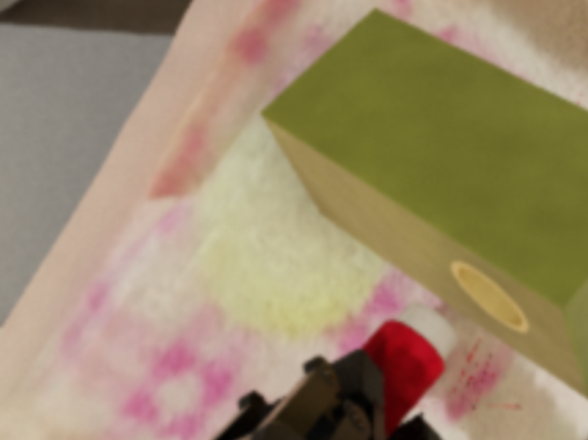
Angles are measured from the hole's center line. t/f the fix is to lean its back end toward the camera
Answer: false

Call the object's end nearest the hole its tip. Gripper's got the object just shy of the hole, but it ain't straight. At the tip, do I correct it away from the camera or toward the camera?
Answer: Toward

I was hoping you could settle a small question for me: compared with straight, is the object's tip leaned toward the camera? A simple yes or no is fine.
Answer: No

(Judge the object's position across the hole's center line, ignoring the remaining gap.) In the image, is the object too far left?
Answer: Yes

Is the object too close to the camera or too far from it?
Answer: Too far
